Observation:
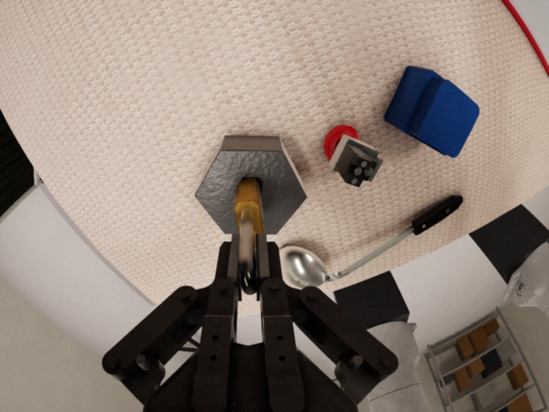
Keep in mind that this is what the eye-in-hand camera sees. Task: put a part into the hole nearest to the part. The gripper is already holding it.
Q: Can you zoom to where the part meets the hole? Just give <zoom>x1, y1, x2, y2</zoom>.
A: <zoom>140, 150, 350, 360</zoom>
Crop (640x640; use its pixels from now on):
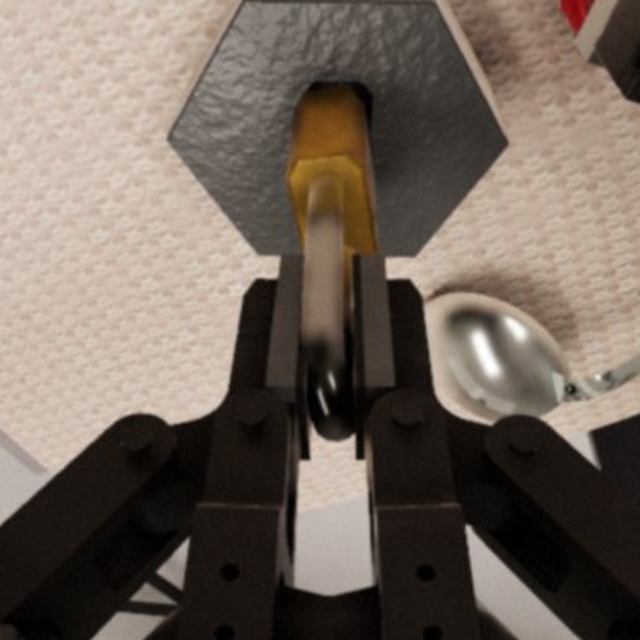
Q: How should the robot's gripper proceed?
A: Roll the part 8.5° clockwise, as seen from its back end. Shift the part 1.5 mm further from the camera. Then guide it straight in.
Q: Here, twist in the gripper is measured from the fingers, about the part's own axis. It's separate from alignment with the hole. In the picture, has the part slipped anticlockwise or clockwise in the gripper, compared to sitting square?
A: anticlockwise
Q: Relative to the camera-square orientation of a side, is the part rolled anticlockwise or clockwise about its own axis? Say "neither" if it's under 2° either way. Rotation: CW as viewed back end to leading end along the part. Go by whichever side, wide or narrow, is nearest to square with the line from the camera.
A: Anticlockwise
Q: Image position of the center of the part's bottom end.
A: (335, 144)
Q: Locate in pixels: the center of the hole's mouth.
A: (337, 142)
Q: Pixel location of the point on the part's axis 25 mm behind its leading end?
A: (334, 201)
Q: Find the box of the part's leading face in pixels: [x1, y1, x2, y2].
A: [294, 85, 374, 198]
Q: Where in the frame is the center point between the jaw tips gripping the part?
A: (333, 308)
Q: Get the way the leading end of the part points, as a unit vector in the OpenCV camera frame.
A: [-0.07, -0.57, 0.82]
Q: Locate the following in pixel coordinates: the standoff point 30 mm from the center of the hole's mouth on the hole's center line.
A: (335, 209)
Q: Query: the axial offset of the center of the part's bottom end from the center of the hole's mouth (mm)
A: 3.7
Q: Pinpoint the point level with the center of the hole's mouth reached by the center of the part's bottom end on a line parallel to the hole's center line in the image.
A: (335, 137)
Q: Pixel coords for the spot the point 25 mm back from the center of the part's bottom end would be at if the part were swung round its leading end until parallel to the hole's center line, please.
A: (333, 200)
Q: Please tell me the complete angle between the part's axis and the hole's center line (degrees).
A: 1.0
